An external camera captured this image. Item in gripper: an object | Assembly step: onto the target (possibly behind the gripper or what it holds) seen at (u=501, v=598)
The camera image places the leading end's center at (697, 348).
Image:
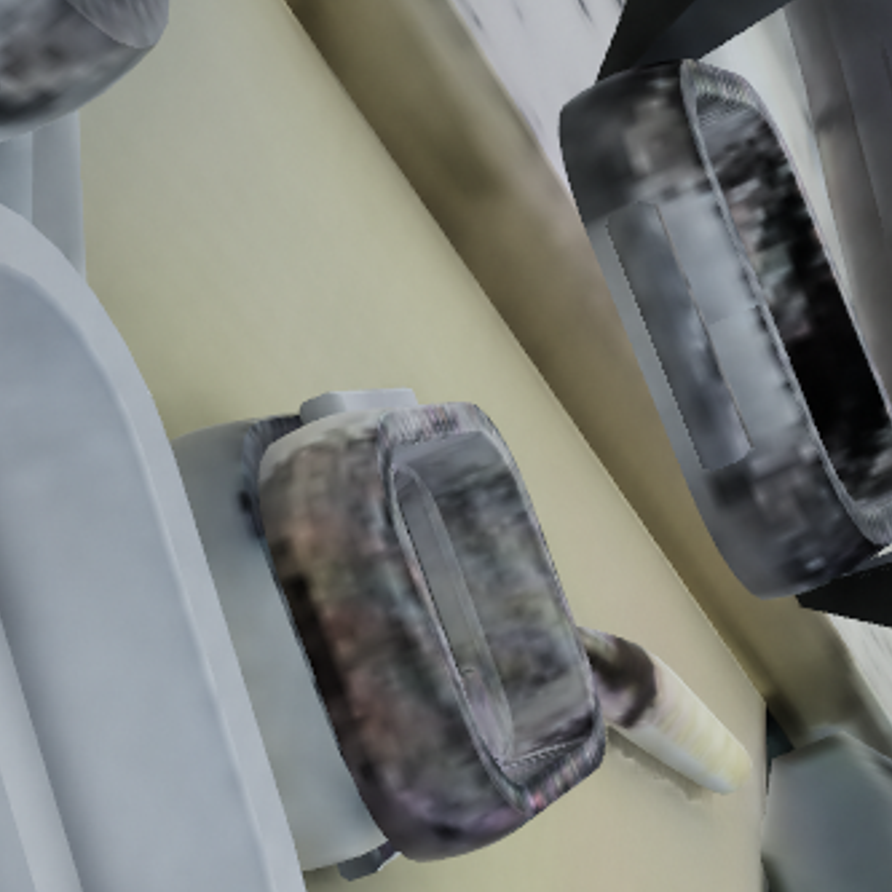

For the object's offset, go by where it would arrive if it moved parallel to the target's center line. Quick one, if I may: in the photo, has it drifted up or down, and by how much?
Up, 16 mm

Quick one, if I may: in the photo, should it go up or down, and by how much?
Down, 16 mm

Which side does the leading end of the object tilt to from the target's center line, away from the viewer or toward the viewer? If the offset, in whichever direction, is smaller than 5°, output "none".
none

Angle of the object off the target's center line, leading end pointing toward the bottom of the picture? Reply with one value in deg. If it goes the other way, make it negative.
2

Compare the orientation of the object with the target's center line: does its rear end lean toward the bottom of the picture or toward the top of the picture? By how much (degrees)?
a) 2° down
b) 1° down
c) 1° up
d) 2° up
d

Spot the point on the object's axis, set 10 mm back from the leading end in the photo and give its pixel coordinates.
(792, 307)

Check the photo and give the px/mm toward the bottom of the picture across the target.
10.1

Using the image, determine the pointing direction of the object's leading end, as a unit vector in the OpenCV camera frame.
[-0.88, 0.34, 0.34]

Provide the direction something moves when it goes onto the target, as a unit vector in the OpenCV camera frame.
[-0.91, 0.32, 0.28]

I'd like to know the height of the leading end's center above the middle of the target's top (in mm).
27

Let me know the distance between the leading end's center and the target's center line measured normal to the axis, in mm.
16
